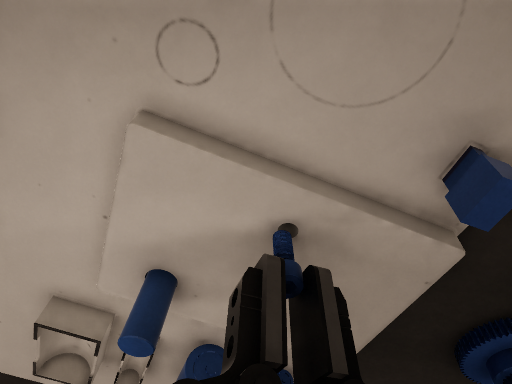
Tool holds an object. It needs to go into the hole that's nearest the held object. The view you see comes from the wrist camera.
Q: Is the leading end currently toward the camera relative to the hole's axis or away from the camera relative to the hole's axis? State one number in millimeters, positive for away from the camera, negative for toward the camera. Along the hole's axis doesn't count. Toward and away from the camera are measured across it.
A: 0
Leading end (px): [281, 236]
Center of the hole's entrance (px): [287, 231]
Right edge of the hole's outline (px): [298, 231]
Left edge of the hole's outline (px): [277, 230]
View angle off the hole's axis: 41 degrees
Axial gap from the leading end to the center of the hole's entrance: 3 mm
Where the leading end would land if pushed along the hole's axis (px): [282, 231]
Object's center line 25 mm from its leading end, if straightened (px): [280, 281]
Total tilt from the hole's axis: 6 degrees
